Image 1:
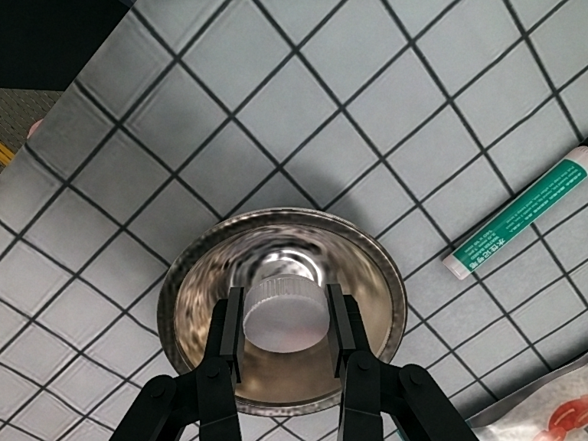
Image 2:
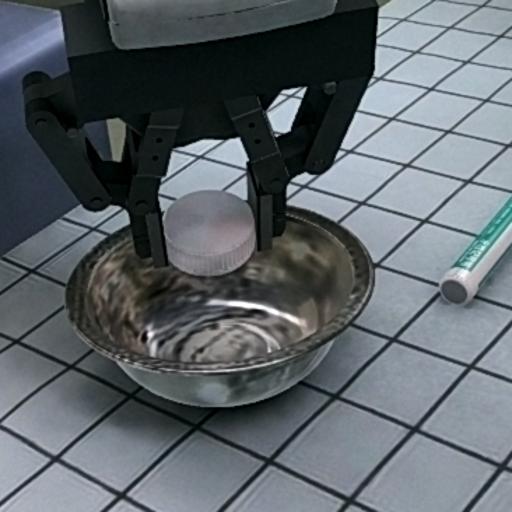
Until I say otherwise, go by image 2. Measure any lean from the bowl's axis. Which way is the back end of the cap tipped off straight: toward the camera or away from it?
The back end is tipped toward the camera.
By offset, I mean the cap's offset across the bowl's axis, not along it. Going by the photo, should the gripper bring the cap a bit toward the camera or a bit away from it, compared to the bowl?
A bit toward the camera, 17.9 mm.
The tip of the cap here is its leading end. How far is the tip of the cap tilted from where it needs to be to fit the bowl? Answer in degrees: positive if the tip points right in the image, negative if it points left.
-1.6°
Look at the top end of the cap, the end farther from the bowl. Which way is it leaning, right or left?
Right
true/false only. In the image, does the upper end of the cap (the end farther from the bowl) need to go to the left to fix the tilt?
true
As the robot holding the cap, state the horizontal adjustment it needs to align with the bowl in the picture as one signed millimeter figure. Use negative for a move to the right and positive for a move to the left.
-2.3 mm
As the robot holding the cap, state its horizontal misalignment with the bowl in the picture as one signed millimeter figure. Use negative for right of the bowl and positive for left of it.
+2.3 mm
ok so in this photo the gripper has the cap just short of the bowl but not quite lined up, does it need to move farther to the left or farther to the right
farther to the right
